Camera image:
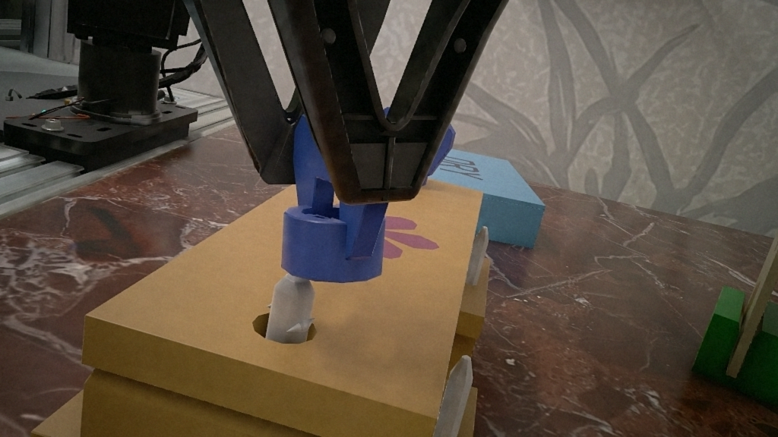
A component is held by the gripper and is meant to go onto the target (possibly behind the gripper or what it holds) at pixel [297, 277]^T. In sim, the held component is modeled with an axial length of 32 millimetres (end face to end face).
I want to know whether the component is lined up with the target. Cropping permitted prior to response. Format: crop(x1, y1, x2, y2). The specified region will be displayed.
crop(240, 180, 420, 360)
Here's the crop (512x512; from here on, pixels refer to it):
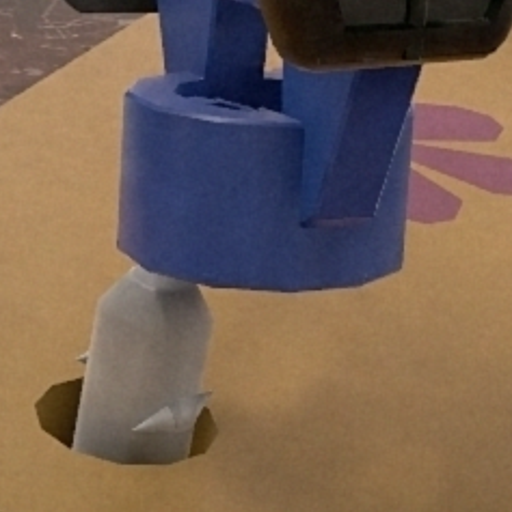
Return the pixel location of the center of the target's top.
(163, 275)
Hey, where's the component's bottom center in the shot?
(262, 255)
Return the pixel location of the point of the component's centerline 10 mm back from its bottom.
(270, 125)
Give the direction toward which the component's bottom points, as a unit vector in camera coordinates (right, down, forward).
[-0.07, 0.98, 0.18]
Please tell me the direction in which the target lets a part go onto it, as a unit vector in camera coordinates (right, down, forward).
[-0.21, 0.93, 0.29]
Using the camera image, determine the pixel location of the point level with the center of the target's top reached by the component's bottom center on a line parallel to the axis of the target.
(249, 322)
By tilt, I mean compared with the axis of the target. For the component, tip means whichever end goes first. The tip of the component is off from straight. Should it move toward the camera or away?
away
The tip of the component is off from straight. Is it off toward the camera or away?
toward
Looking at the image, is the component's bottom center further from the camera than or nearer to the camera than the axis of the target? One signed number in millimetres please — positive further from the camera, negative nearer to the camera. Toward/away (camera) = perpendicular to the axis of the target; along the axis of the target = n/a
-6
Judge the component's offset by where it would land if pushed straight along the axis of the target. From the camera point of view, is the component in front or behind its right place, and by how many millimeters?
In front, 6 mm
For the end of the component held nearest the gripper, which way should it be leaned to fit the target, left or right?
right
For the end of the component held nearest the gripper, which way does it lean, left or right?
left
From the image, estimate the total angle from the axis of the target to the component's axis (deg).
10 degrees
